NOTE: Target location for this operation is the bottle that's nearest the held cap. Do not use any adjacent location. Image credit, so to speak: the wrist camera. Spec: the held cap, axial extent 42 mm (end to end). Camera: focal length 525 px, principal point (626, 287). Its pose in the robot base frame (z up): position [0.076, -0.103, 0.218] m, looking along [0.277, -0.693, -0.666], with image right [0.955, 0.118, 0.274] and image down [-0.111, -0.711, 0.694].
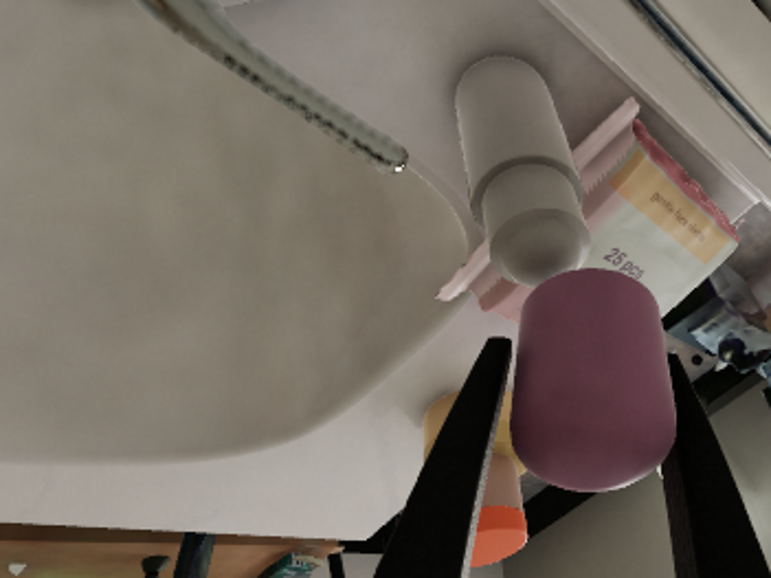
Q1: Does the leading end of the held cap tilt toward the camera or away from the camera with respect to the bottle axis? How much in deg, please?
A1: Away, 6°
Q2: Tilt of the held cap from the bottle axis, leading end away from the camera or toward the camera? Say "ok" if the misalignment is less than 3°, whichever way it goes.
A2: Away
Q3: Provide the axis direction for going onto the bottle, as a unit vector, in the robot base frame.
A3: [0.00, 0.00, -1.00]
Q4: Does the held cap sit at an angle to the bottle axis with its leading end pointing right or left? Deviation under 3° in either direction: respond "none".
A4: Right
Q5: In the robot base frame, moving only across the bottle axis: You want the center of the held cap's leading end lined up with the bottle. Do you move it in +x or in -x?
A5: -x
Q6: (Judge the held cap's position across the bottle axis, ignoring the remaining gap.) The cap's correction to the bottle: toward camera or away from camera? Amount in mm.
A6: Toward camera, 1.4 mm.
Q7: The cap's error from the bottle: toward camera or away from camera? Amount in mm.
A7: Away from camera, 1.4 mm.
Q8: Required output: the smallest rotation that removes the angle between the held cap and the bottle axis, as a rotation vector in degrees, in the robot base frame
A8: [3, 12, 0]
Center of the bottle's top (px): (548, 275)
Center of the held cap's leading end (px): (590, 321)
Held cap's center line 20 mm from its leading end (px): (592, 381)
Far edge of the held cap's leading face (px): (601, 366)
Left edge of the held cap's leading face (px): (522, 331)
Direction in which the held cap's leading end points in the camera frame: [-0.07, -0.66, 0.75]
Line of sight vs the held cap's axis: 45°
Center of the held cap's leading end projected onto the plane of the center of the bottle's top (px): (575, 271)
